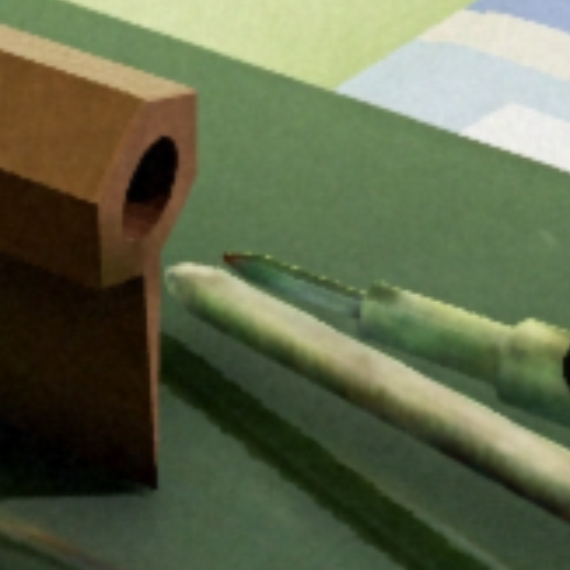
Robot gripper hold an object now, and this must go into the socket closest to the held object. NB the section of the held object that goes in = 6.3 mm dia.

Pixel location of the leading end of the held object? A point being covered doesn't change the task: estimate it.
[225, 257]
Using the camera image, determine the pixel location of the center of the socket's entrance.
[150, 189]
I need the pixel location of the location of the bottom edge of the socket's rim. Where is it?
[130, 242]
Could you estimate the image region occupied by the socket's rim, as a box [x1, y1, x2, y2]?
[122, 136, 177, 242]
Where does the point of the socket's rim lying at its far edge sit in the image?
[169, 197]
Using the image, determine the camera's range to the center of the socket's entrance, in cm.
15.0 cm
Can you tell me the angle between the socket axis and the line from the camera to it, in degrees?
68
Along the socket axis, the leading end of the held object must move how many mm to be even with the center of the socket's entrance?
9.5 mm
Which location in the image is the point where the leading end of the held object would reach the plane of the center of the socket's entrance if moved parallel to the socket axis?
[118, 216]
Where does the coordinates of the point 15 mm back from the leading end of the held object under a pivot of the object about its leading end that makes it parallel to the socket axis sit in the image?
[407, 325]
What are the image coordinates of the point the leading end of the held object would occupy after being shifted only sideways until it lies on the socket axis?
[255, 227]
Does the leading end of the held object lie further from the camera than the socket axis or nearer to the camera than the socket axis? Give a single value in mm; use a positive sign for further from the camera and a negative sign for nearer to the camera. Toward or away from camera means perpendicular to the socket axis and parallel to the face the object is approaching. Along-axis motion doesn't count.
-4.3
